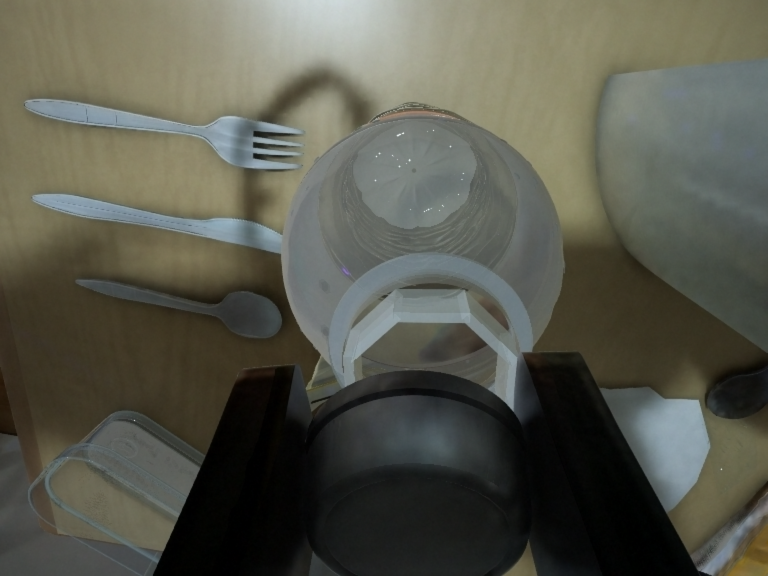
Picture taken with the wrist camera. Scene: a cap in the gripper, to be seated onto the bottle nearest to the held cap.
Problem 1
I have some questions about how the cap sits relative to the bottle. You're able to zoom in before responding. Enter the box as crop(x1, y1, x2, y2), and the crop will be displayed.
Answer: crop(270, 170, 640, 540)
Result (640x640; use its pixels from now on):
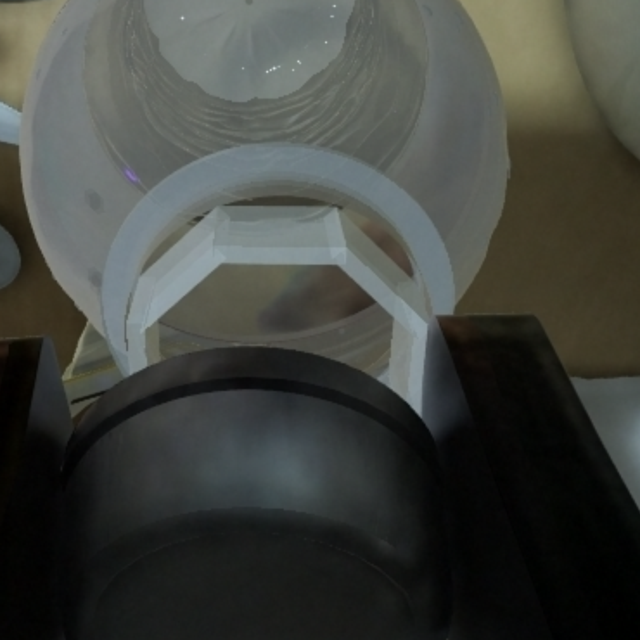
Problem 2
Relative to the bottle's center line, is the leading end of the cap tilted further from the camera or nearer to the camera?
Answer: Nearer
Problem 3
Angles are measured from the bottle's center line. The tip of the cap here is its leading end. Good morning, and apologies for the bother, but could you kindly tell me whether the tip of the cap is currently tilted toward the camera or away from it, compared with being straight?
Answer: Toward
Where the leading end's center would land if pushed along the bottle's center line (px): [249, 463]
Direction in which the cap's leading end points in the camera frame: [0.05, -0.48, 0.87]
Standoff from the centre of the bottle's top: 3 mm
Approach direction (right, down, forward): [0.06, -0.41, 0.91]
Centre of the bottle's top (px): [277, 379]
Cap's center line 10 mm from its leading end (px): [251, 620]
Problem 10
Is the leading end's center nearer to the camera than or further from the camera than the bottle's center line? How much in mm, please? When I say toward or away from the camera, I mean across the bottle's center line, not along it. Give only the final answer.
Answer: Further, 8 mm
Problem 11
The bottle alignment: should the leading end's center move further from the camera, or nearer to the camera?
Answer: Nearer
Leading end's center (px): [249, 495]
